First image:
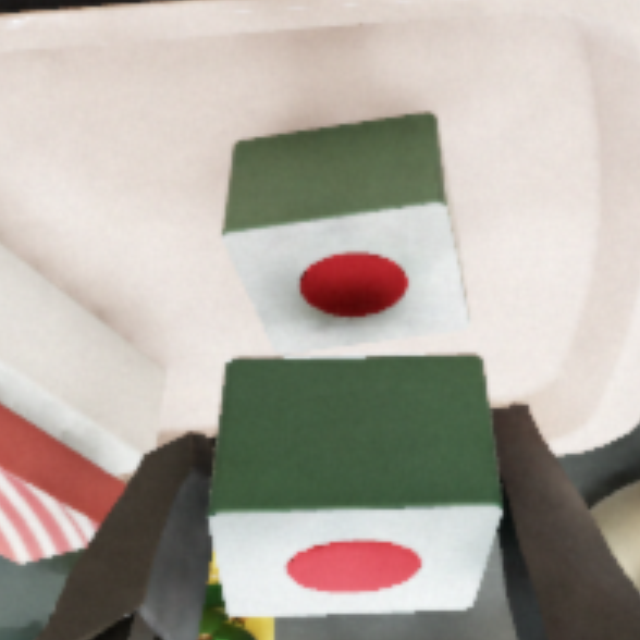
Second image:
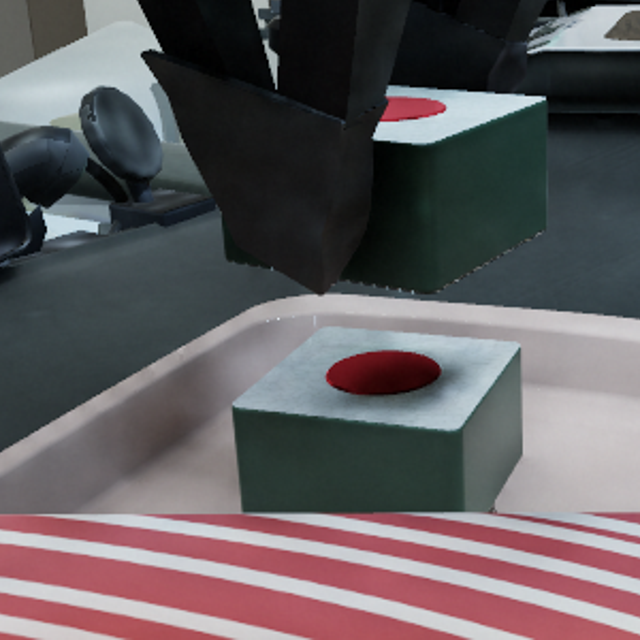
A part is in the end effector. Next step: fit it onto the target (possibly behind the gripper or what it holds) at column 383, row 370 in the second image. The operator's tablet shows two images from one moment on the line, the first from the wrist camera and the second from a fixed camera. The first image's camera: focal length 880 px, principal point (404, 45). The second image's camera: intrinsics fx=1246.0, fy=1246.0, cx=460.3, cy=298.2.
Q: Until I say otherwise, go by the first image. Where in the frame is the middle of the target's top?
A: (353, 287)
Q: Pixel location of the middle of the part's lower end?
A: (353, 416)
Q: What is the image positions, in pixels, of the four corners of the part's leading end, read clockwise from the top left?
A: (223, 354), (485, 350), (459, 467), (240, 473)
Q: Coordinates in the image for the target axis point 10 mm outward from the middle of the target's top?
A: (354, 340)
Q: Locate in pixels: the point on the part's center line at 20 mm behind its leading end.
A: (354, 558)
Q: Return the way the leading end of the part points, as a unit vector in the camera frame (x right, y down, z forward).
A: [-0.05, -0.65, 0.76]
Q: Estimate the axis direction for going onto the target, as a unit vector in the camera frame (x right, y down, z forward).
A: [-0.06, -0.64, 0.76]
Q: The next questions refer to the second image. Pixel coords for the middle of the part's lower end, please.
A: (391, 246)
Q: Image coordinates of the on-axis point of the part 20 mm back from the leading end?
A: (385, 117)
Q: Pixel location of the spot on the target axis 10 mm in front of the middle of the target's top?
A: (380, 312)
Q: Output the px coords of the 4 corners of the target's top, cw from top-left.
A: (224, 404), (322, 323), (525, 340), (458, 430)
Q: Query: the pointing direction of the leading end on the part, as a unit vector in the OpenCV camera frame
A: [0.03, 0.94, 0.33]
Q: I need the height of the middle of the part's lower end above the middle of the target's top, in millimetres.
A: 21.3 mm
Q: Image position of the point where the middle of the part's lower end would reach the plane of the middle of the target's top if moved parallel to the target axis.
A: (397, 374)
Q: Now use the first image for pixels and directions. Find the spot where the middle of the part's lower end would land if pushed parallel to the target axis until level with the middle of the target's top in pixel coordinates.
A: (351, 297)
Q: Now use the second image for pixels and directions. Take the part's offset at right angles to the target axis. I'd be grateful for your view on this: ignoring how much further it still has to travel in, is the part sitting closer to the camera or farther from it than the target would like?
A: closer
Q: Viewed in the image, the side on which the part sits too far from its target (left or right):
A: Right
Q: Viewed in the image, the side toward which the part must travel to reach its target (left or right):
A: Left
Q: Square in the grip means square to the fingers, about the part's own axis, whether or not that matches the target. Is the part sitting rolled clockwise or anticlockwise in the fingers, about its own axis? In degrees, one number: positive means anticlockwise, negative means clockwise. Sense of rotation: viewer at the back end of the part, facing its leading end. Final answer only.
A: -7
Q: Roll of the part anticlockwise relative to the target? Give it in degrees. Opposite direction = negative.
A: -12
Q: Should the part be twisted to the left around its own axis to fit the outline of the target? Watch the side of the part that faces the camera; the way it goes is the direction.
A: no
